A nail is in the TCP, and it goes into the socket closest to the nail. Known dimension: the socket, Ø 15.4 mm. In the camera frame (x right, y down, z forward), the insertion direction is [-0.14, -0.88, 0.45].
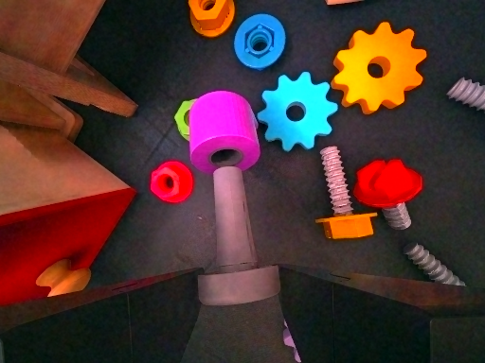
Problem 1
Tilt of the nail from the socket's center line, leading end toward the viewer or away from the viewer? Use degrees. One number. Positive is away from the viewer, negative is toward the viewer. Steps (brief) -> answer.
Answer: If it were straight, the nail would be seen about 60° from end-on
It's seen about 65° from end-on
Its back end leans 65 - 60 = 5° away from the viewer, so its leading end points toward the viewer
=> -5
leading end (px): (227, 172)
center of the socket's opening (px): (226, 158)
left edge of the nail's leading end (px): (213, 173)
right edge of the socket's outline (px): (241, 156)
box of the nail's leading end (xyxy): [213, 165, 241, 177]
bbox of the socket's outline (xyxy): [210, 149, 241, 166]
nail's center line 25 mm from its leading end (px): (232, 221)
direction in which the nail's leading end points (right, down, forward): [-0.12, -0.92, 0.37]
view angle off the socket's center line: 56°
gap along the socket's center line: 7.2 mm
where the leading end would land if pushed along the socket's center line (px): (226, 160)
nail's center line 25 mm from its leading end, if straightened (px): (233, 220)
